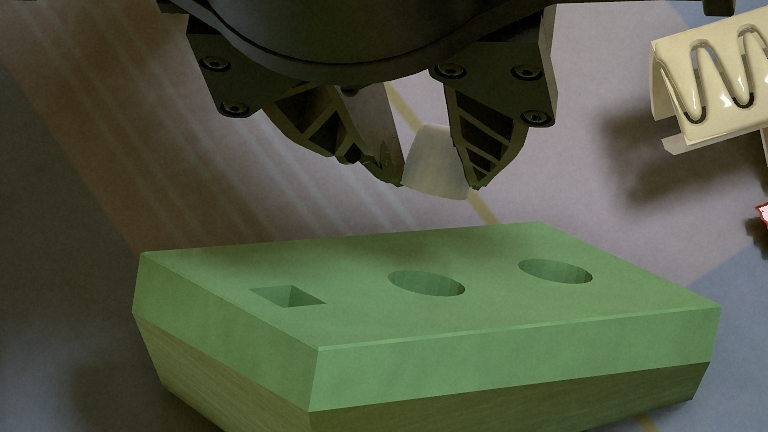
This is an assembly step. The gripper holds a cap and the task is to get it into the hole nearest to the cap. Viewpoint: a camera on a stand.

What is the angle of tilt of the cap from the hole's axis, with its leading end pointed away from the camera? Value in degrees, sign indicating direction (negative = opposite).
-6.8

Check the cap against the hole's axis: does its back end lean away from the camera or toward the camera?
Away

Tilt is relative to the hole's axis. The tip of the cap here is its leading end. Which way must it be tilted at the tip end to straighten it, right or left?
right

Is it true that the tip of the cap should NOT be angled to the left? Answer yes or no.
yes

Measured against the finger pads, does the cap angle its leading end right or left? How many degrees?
Left, 13.5°

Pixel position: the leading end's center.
(433, 190)

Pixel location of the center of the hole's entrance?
(426, 283)

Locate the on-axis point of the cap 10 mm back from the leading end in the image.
(444, 146)

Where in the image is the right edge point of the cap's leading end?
(467, 199)

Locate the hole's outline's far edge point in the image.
(428, 272)

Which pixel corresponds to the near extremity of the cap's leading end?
(432, 195)

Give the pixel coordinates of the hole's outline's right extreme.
(465, 290)

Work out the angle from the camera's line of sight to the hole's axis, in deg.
73.4°

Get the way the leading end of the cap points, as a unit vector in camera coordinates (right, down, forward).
[-0.24, 0.96, 0.15]

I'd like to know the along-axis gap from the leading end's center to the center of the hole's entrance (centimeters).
2.1 cm

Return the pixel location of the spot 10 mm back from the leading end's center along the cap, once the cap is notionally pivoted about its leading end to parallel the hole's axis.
(441, 146)

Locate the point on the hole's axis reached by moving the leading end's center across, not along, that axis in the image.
(442, 191)

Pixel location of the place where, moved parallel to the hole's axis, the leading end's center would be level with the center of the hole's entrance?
(416, 282)

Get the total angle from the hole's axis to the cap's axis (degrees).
7.8°
